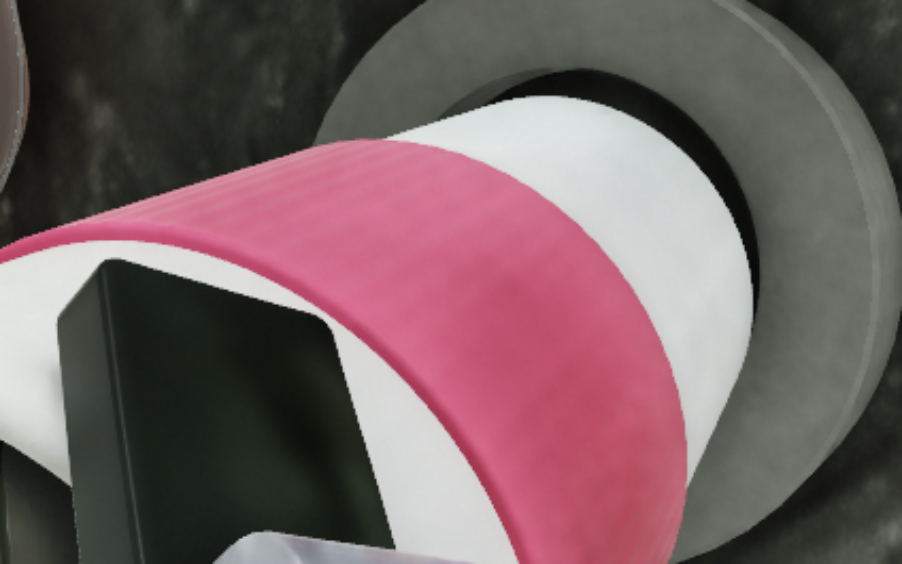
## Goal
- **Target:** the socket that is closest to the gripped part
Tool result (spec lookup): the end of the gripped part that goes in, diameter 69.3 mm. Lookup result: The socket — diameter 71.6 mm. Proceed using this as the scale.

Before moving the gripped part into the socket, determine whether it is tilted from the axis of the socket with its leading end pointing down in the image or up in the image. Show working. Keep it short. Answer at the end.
Leading end at (559, 286)
50 mm back along its center line: (444, 386)
If it were straight, that would be at (439, 319)
The difference has a component of 65.6 px down in the image
At about 6.94 px/mm, that's 65.6 / 6.94 = 9.5 mm
Its rear end leans asin(9.5 / 50) = 11° that way, so its leading end points up in the image
Answer: up
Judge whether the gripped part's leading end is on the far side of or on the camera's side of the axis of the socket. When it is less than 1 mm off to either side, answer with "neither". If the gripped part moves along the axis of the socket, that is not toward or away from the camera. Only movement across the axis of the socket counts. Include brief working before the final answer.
Leading end at (559, 286), socket at (559, 266)
Gap along the axis ≈ 7.5 mm
Pushed straight in, it lands at (573, 281)
Its miss has a component of 10.3 px towards the camera
Scale that way ≈ 5.26 px/mm
Offset = 10.3 / 5.26 = 2.0 mm
Answer: camera's side
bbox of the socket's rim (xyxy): [381, 67, 759, 466]
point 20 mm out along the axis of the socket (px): (517, 277)
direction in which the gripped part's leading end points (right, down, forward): [0.44, -0.22, 0.87]
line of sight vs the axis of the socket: 21 degrees
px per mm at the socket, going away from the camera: 5.2
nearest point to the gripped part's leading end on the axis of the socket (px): (544, 270)
